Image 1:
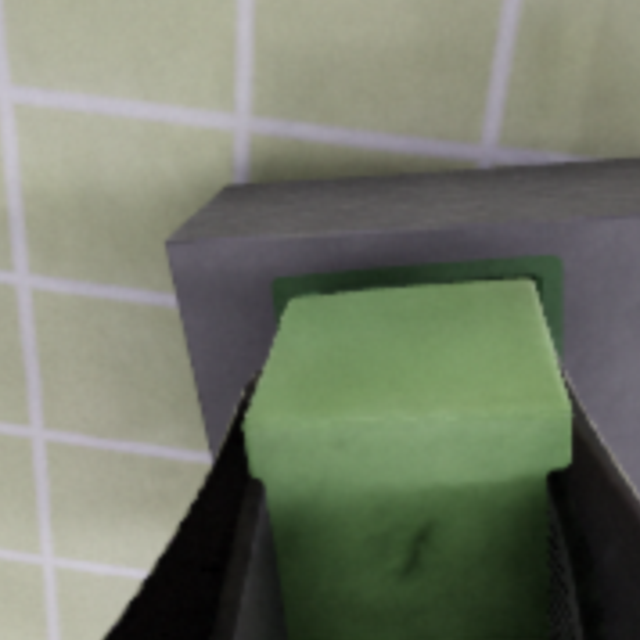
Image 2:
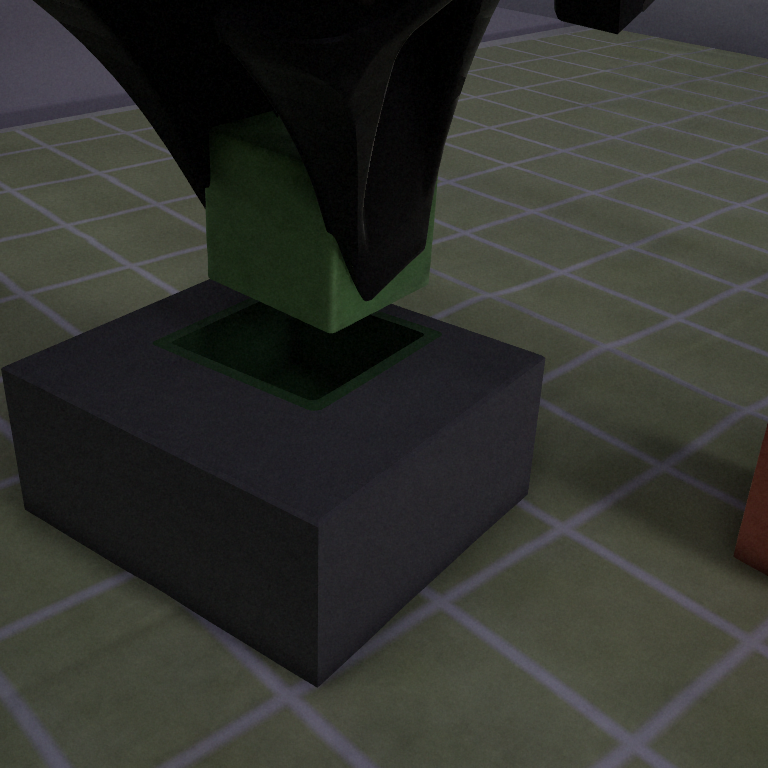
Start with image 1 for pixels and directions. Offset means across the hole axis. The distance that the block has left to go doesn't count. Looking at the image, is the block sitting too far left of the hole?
Yes
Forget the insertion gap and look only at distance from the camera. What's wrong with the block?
Too close to the camera.
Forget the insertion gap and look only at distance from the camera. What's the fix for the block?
Move it away from the camera.
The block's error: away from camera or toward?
Toward the camera.
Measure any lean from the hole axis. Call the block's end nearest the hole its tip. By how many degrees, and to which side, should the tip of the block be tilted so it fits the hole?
3.7° to the right
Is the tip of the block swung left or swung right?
It's swung left.
